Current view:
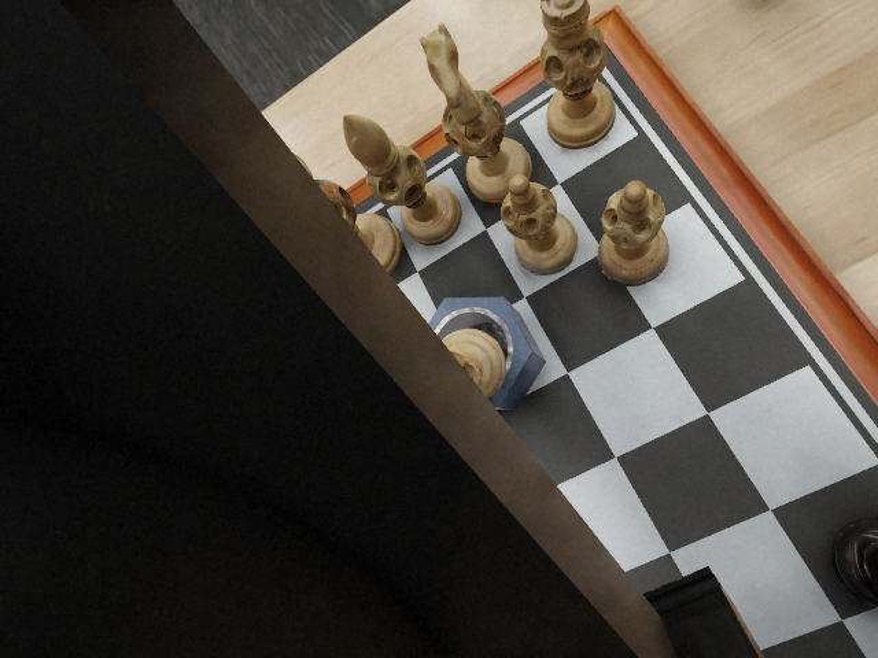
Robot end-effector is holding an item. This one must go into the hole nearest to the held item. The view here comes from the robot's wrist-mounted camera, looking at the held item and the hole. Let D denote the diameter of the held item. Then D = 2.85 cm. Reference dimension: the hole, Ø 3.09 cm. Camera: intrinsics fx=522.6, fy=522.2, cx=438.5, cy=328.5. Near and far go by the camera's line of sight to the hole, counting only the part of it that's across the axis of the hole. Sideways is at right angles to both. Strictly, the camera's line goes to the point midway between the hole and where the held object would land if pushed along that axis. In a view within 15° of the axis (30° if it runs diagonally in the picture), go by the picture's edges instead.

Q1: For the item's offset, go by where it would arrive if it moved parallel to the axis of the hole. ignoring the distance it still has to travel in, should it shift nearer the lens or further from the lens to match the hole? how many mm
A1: further from the lens, 4.1 mm

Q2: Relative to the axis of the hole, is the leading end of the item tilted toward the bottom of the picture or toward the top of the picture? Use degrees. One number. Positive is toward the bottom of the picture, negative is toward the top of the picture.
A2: -10

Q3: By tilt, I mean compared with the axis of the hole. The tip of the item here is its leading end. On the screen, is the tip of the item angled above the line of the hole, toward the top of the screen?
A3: Yes

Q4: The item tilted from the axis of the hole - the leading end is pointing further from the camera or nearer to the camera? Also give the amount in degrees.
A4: further, 12 deg
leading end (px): (469, 365)
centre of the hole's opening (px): (469, 350)
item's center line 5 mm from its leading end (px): (467, 367)
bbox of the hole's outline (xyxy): [434, 312, 507, 389]
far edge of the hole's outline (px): (436, 335)
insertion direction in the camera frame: [0.34, 0.18, 0.92]
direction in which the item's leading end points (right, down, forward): [0.23, -0.07, 0.97]
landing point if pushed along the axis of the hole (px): (473, 367)
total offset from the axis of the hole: 6.9 mm
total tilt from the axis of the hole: 16 deg
